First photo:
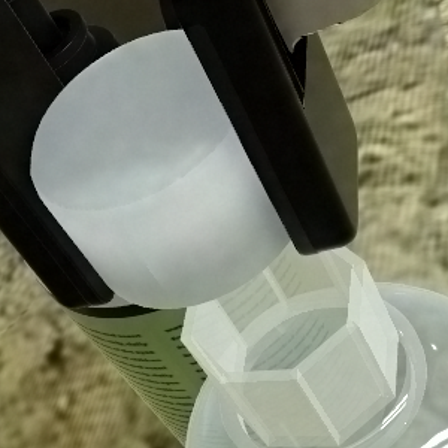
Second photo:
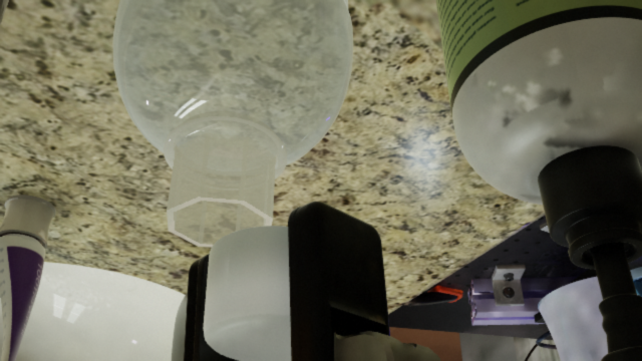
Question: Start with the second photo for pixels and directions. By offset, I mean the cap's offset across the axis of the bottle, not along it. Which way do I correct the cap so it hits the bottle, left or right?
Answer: left
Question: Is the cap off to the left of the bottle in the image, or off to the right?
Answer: It's off to the right.
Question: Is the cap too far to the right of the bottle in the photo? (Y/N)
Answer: Y
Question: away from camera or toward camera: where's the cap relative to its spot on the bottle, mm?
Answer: away from camera, 1.4 mm
